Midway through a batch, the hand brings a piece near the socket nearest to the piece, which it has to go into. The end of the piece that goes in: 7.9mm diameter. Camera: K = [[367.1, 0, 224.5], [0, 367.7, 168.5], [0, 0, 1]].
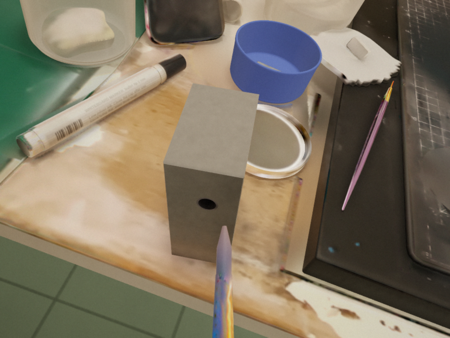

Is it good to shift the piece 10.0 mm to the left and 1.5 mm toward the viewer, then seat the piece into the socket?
No. Tilt the piece's back end 11° to the left and 13° toward the viewer, pivoting on its leading end. Then make that move, and slide it straight in.
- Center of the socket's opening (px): (207, 204)
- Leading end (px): (224, 226)
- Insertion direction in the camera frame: [0.17, -0.75, 0.64]
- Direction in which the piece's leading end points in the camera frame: [0.01, -0.90, 0.43]
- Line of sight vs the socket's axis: 57°
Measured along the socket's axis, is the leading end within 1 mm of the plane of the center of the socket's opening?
No
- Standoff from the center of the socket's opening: 8.6 mm
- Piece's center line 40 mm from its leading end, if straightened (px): (206, 314)
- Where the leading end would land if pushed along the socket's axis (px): (227, 210)
